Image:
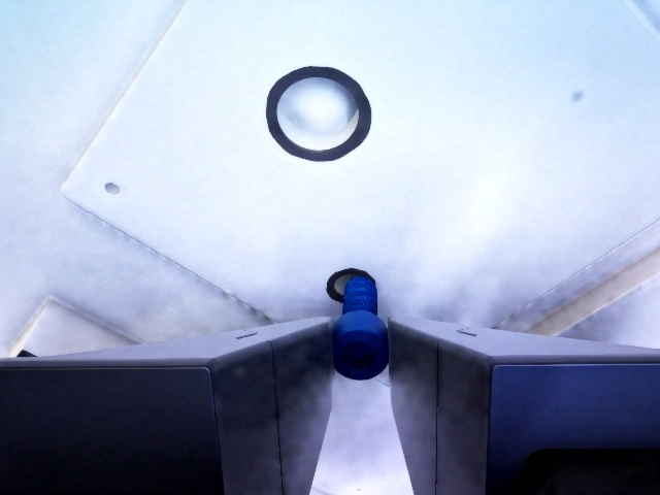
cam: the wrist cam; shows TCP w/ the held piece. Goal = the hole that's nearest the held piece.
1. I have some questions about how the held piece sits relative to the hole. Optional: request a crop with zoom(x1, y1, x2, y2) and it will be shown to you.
zoom(250, 270, 420, 440)
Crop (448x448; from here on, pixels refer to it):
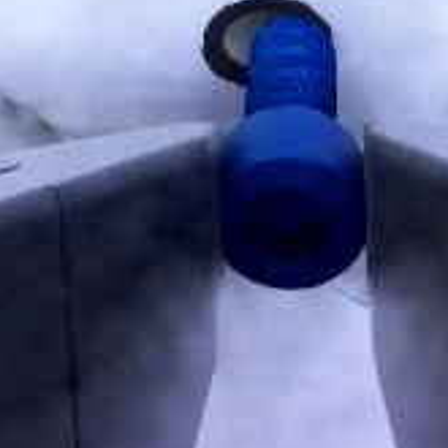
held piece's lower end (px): (292, 53)
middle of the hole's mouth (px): (266, 43)
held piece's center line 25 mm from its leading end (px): (293, 196)
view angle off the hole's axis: 43°
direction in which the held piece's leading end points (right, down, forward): [0.04, -0.40, 0.92]
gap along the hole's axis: 3.8 mm
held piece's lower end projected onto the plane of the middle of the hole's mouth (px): (291, 26)
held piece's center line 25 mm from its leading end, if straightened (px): (294, 261)
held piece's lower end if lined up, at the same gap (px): (266, 71)
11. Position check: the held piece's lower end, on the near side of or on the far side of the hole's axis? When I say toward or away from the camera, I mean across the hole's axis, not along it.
near side
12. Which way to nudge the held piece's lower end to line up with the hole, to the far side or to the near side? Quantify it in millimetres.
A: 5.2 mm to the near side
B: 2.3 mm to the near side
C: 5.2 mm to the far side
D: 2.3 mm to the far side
D
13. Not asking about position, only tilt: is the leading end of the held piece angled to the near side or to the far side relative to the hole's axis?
far side
